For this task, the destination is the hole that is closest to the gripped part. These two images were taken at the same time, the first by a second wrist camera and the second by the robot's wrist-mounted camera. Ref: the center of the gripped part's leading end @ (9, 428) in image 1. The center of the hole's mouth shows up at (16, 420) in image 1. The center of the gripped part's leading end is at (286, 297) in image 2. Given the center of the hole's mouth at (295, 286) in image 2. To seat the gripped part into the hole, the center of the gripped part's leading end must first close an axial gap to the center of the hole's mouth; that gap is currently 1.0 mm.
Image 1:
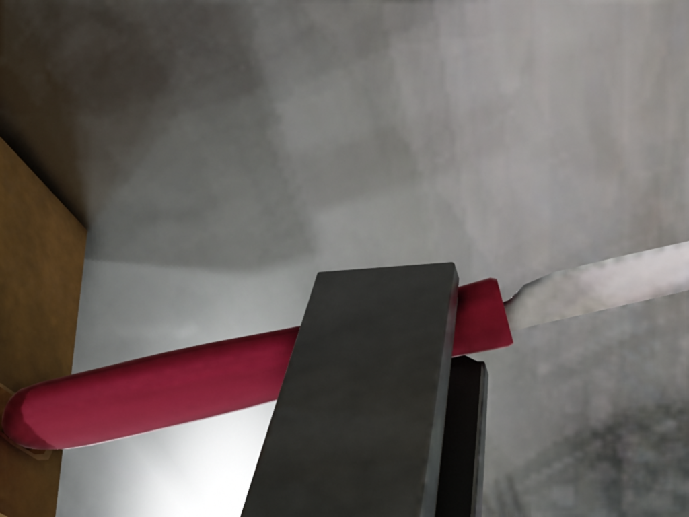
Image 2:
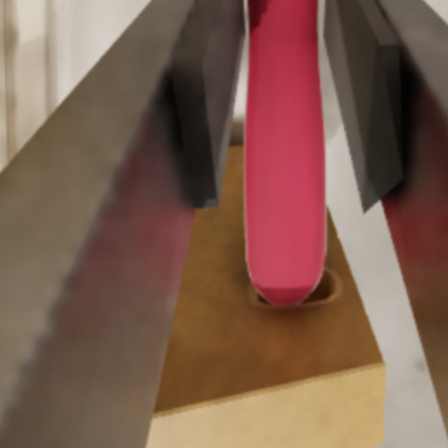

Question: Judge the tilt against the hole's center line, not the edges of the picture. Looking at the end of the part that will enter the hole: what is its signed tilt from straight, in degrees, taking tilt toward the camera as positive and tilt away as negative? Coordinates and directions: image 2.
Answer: -2.8°

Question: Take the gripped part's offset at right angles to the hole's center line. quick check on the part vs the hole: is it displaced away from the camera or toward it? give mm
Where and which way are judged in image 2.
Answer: toward the camera, 4 mm
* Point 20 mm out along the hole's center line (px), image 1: (104, 396)
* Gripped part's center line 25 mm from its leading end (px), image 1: (121, 402)
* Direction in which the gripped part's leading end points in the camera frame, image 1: [-0.95, 0.24, 0.19]
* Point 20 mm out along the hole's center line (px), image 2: (295, 220)
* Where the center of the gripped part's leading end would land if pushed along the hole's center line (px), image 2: (286, 300)
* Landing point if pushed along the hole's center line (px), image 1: (5, 429)
